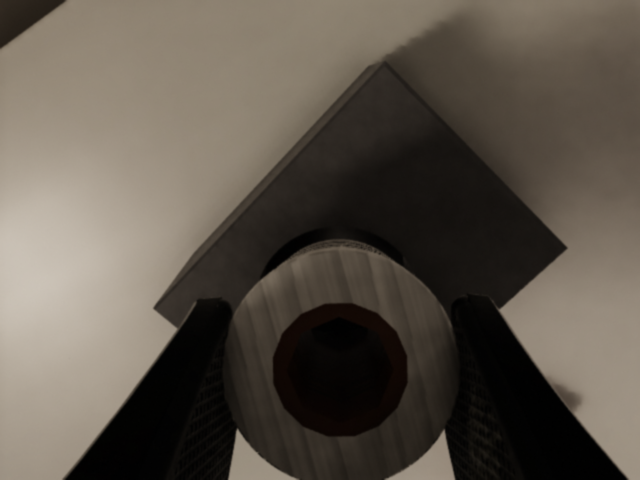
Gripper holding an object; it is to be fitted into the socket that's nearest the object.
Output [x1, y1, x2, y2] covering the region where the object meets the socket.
[190, 90, 580, 480]
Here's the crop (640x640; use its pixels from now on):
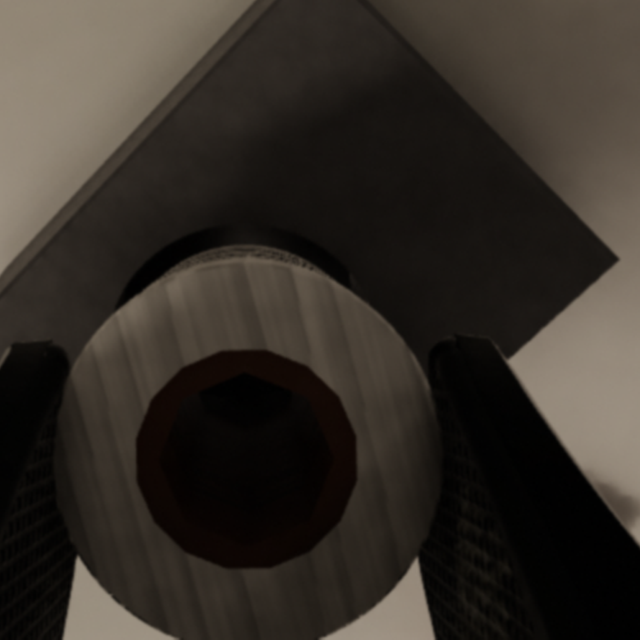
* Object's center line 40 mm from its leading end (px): (245, 442)
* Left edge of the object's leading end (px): (119, 379)

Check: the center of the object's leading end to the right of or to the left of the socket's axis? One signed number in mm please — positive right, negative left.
0.3
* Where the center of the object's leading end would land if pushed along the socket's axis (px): (243, 352)
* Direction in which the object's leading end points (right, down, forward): [0.03, -0.03, 1.00]

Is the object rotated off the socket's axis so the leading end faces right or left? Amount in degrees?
Right, 1°
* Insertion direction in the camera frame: [0.00, -0.27, 0.96]
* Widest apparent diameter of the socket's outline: 271 px
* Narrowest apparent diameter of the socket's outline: 251 px
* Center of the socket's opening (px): (242, 355)
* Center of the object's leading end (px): (245, 370)
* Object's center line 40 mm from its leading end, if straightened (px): (258, 538)

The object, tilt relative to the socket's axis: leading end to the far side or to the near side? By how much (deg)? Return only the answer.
Far side, 14°

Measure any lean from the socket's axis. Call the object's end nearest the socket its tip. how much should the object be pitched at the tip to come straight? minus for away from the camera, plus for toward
+14°
